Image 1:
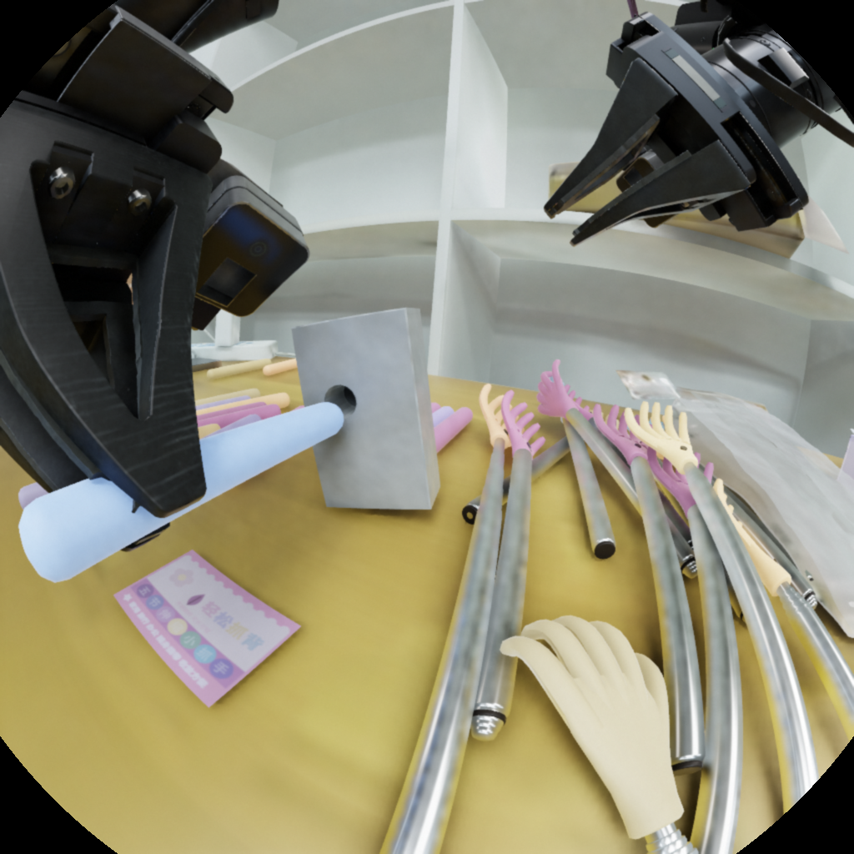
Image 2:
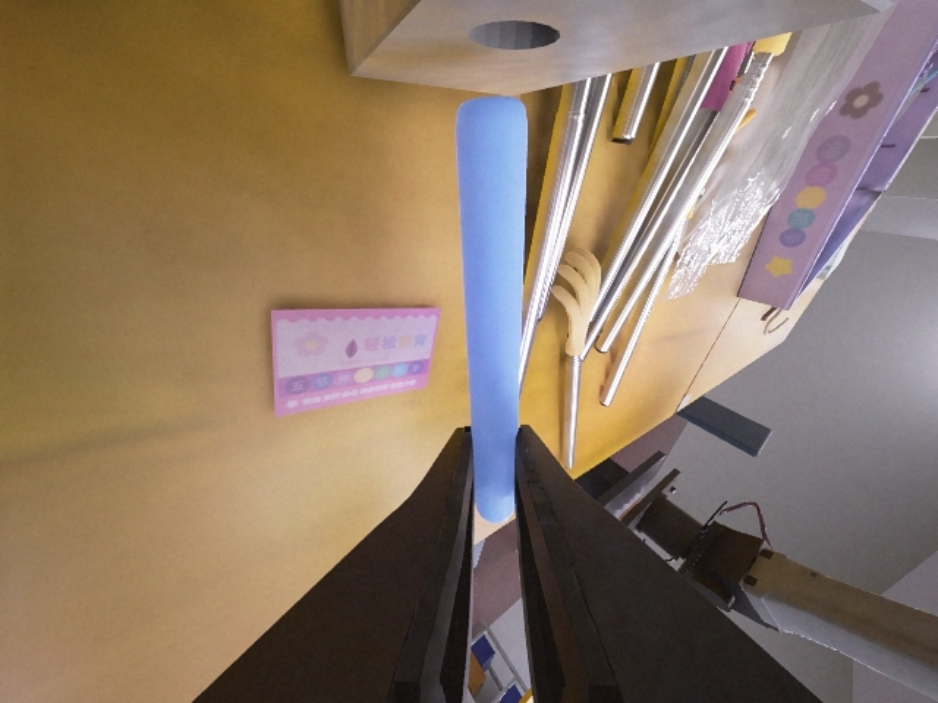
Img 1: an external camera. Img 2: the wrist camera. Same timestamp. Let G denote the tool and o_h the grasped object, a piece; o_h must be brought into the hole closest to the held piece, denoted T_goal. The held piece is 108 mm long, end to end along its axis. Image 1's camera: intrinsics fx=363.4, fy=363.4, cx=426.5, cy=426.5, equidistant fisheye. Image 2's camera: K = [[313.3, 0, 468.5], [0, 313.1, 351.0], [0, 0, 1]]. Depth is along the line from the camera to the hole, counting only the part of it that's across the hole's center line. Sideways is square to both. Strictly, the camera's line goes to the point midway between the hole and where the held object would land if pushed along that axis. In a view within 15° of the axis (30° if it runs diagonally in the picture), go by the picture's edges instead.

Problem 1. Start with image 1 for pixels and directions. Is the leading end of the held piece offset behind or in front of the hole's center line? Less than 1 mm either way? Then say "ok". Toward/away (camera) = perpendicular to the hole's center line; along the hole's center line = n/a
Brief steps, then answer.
Image 1: leading end at (330, 417), hole at (340, 401)
Image 2: leading end at (490, 103), hole at (514, 36)
Let g be the gap along the axis, d the offset away from image 1's camera, and s the offset downward in image 1
s ≈ 3.3 mm
In image 1 it looks 6.0 mm out along the axis: 0.48 g + 0.87 d - 0.02 s = 6.0
In image 2 it looks 8.2 mm out along the axis: 0.97 g - 0.04 d + 0.22 s = 8.2
Solving: g = 7.8 mm, d = 2.7 mm
So: behind

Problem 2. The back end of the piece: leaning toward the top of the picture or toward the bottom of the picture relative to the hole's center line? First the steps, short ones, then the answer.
Leading end at (330, 417)
50 mm back along its center line: (245, 452)
If it were straight, that would be at (245, 472)
The difference has a component of 16.8 px toward the top of the picture
At about 4.0 px/mm, that's 16.8 / 4.0 = 4.2 mm
Its back end leans asin(4.2 / 50) = 5° that way, so its leading end points toward the bottom of the picture
So: up

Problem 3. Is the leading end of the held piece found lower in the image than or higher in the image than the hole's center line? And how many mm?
3.3 mm lower

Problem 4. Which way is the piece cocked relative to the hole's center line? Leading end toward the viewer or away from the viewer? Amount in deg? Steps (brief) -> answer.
If it were straight, the piece would be seen about 32° from end-on
It's seen about 28° from end-on
Its back end leans 32 - 28 = 4° toward the viewer, so its leading end points away from the viewer
So: 4 degrees away

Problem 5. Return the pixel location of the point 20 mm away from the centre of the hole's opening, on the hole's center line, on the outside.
(314, 416)

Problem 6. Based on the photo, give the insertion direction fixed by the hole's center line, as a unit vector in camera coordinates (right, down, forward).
[0.21, -0.29, 0.93]

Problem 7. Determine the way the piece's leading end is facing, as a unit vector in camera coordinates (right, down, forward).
[0.19, -0.19, 0.96]

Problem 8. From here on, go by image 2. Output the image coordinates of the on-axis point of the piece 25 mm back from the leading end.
(492, 253)

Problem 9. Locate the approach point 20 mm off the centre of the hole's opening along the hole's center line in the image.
(502, 186)

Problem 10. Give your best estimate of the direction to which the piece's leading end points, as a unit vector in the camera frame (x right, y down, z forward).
[-0.05, -0.89, -0.46]

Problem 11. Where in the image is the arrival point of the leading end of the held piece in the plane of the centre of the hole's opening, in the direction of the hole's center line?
(493, 42)

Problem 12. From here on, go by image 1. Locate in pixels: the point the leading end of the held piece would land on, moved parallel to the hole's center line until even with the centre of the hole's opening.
(339, 412)

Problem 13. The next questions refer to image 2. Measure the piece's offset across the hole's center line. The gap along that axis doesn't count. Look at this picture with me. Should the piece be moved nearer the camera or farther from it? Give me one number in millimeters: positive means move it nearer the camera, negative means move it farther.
+2.9 mm

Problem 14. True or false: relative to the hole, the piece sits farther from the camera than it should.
True

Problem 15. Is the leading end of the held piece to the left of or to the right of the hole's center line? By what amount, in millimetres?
3.1 mm left

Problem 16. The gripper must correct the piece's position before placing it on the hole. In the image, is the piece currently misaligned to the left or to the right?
To the left
